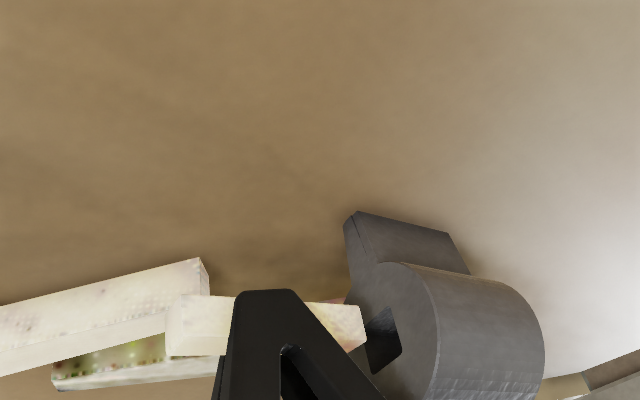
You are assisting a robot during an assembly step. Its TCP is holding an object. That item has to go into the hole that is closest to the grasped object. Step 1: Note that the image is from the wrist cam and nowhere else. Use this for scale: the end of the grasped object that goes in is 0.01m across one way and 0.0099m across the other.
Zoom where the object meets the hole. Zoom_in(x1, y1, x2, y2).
zoom_in(280, 250, 430, 400)
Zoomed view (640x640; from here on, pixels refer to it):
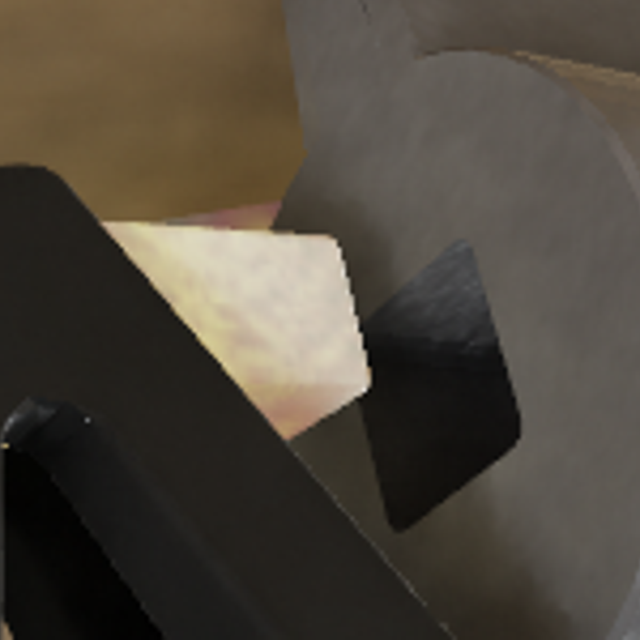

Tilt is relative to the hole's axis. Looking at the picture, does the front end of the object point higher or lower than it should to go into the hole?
higher

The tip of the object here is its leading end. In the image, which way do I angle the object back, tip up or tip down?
Tip down

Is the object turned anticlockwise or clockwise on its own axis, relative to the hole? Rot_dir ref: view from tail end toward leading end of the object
clockwise

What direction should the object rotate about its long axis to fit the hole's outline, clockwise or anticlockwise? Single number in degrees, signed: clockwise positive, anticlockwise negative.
-3.8

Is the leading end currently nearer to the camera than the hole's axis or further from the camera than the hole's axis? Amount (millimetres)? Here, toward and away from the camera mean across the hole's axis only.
further, 1.7 mm

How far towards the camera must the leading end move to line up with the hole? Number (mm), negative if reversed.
+1.7

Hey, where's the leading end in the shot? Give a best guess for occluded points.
[322, 339]

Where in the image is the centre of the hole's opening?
[429, 385]

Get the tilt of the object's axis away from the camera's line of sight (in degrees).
55.9°

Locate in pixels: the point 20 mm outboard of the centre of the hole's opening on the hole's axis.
[151, 357]

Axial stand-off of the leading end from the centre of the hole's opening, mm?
7.0 mm

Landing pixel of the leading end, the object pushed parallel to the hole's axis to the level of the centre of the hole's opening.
[414, 349]

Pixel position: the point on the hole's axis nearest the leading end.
[336, 376]
